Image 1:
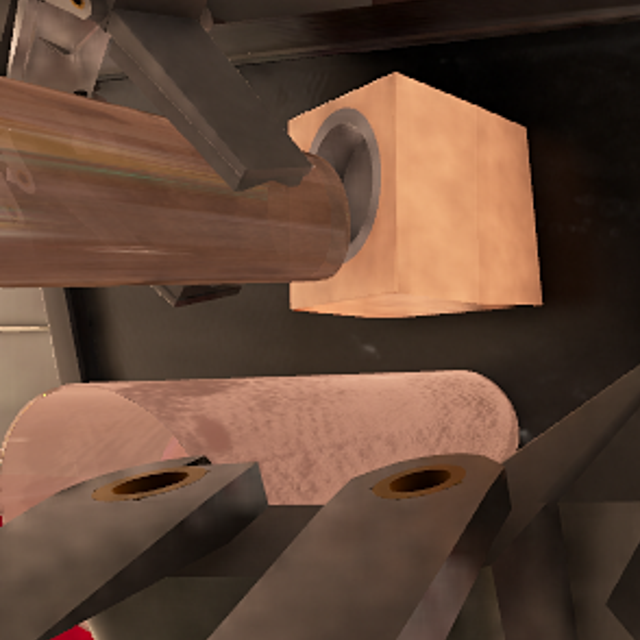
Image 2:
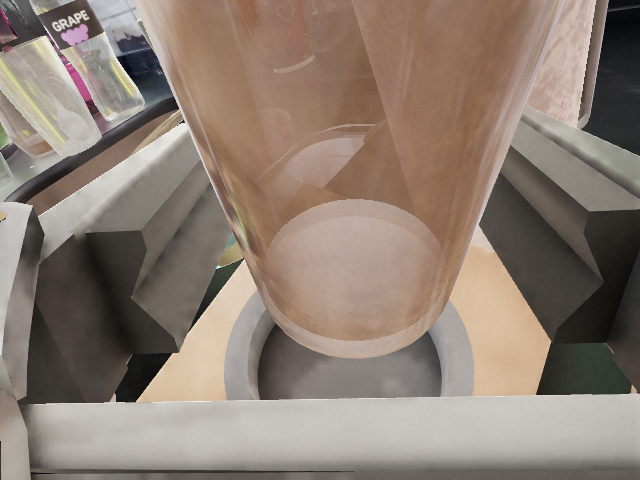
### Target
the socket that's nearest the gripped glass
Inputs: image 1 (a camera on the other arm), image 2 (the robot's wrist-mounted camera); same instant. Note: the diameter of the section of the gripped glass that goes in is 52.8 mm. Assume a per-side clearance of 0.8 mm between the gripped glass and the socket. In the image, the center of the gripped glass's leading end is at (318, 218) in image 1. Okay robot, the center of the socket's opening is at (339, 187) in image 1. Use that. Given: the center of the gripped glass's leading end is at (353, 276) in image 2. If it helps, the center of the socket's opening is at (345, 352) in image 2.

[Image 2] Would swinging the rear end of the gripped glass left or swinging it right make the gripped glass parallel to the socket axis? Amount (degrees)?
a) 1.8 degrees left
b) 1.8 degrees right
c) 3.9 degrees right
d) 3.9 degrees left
a
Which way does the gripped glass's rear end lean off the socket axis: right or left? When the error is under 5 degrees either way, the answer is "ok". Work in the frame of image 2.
ok
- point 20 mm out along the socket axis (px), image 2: (341, 322)
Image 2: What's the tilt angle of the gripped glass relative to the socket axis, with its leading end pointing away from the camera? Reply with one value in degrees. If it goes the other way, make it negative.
-7.1
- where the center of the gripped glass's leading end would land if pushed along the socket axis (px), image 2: (354, 293)
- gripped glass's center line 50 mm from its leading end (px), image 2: (350, 116)
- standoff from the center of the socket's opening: 10.4 mm
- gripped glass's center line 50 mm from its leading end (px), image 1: (150, 200)
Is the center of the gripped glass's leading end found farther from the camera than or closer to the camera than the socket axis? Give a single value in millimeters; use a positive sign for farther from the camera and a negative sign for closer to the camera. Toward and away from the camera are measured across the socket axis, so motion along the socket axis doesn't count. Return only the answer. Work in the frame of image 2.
+17.9
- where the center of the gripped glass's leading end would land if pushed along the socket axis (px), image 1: (346, 224)
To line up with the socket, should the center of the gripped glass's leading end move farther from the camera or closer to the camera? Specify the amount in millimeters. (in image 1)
farther, 10.4 mm
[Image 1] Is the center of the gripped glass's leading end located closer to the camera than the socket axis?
yes
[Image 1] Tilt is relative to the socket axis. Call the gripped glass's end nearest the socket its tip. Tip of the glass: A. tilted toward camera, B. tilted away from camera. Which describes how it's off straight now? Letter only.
B
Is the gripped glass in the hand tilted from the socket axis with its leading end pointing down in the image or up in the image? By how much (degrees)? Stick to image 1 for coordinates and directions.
up, 6.1 degrees
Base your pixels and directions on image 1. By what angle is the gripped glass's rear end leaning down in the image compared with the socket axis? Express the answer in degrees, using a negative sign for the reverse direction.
+6.1
